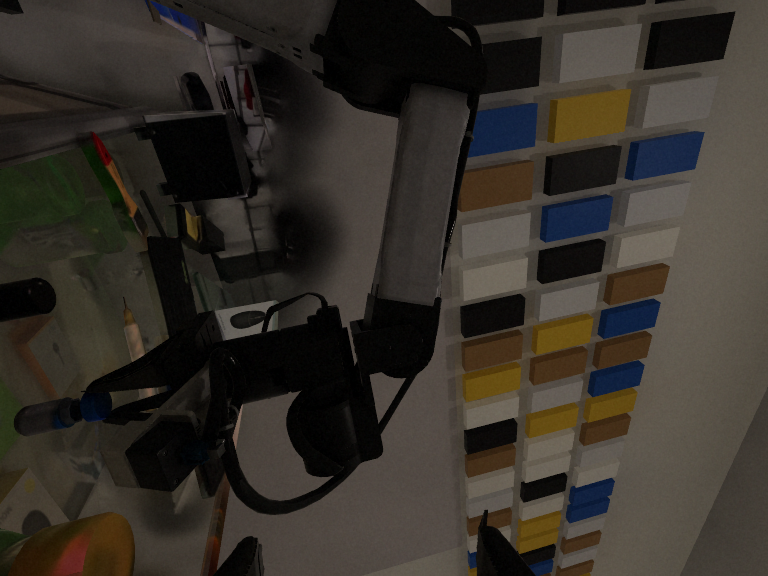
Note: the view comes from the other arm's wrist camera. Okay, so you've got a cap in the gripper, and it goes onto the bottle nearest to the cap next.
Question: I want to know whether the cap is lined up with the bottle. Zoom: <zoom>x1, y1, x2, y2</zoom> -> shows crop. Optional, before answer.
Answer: <zoom>20, 360, 120, 460</zoom>
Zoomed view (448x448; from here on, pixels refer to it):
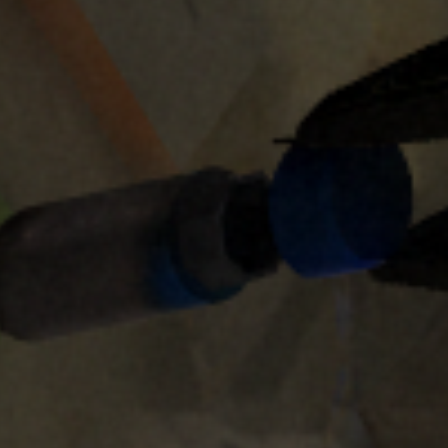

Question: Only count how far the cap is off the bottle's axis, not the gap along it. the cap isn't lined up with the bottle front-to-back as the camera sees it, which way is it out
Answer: forward, toward the camera

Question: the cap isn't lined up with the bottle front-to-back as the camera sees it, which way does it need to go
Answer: back, away from the camera
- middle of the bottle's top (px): (254, 226)
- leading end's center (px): (317, 206)
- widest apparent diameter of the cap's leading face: 145 px
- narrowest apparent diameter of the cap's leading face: 93 px
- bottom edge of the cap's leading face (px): (323, 278)
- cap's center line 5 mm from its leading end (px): (346, 200)
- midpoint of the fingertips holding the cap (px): (350, 189)
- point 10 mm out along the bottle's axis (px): (311, 213)
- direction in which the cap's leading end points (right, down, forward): [-0.98, 0.18, -0.12]
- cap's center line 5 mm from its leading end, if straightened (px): (346, 199)
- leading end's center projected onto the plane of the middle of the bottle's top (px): (219, 228)
